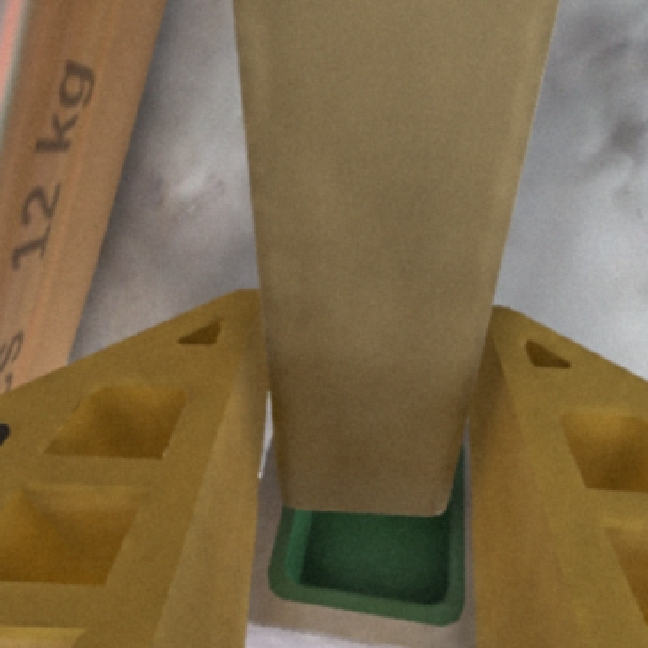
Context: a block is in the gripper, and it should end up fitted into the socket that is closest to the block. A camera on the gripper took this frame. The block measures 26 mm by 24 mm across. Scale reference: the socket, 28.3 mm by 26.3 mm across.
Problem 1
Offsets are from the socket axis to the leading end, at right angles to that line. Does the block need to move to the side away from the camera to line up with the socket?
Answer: No

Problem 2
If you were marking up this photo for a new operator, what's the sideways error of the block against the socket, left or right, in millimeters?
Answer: Right, 0.8 mm

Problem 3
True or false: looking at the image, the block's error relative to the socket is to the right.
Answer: True

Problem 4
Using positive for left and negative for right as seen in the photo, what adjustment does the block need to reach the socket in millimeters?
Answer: +0.8 mm

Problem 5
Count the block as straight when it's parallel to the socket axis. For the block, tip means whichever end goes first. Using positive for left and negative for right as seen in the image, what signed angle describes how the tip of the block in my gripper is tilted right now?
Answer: 8°

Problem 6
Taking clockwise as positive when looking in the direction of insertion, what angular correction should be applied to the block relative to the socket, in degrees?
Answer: 7°

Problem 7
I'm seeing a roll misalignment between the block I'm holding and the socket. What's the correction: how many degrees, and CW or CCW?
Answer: 7° CW
